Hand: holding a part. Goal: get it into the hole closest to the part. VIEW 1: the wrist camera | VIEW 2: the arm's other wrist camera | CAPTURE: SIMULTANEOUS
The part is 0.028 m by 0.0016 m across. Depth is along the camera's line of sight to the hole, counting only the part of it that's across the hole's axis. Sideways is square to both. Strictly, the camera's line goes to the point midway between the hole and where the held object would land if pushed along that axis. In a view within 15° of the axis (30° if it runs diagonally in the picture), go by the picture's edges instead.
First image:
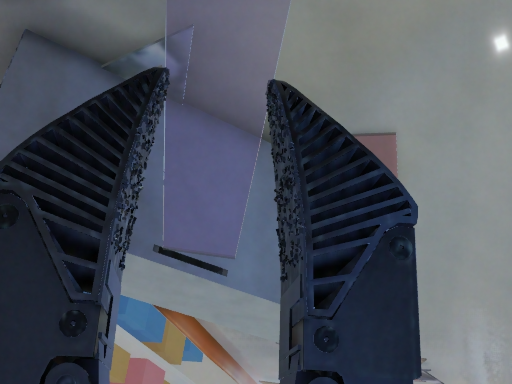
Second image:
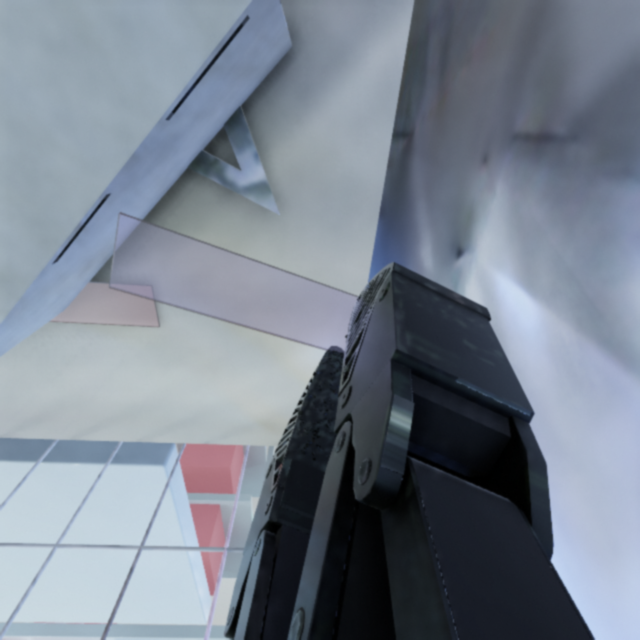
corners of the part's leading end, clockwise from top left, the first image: (163, 245), (235, 255), (234, 259), (162, 249)

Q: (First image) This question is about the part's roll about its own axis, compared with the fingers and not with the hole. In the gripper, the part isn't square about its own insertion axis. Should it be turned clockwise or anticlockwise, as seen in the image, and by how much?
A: anticlockwise, 4°

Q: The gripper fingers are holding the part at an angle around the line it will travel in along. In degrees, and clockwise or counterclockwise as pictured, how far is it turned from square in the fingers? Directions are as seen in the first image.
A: 4 degrees, clockwise
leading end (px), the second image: (114, 252)
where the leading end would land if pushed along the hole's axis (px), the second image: (82, 226)
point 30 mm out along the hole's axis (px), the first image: (227, 237)
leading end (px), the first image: (199, 252)
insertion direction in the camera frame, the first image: [-0.53, 0.37, 0.77]
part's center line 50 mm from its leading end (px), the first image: (208, 175)
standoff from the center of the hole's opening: 11.4 mm
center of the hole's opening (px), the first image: (191, 260)

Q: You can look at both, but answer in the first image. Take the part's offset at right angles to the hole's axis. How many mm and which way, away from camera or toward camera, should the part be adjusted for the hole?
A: 2.0 mm away from the camera.

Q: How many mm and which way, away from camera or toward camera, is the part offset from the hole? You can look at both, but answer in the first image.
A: 2.0 mm toward the camera.
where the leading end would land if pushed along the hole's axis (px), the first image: (186, 261)
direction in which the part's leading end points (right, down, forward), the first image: [-0.13, 0.58, 0.81]
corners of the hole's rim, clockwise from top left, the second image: (102, 199), (107, 198), (60, 257), (55, 260)

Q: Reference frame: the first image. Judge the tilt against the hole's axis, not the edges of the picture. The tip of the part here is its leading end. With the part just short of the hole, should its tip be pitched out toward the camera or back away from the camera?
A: Out toward the camera

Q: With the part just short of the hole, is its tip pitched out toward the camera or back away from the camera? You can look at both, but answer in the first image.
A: Back away from the camera
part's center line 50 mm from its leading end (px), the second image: (258, 298)
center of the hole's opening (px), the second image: (80, 230)
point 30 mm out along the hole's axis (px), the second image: (158, 292)

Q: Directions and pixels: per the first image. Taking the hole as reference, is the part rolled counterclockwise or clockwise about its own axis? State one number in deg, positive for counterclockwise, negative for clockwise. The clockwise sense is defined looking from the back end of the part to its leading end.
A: 0

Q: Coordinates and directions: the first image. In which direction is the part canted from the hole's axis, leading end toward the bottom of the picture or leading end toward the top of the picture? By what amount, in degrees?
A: down, 22°

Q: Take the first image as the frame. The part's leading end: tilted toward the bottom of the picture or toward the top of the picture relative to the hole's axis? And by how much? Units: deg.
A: down, 22°
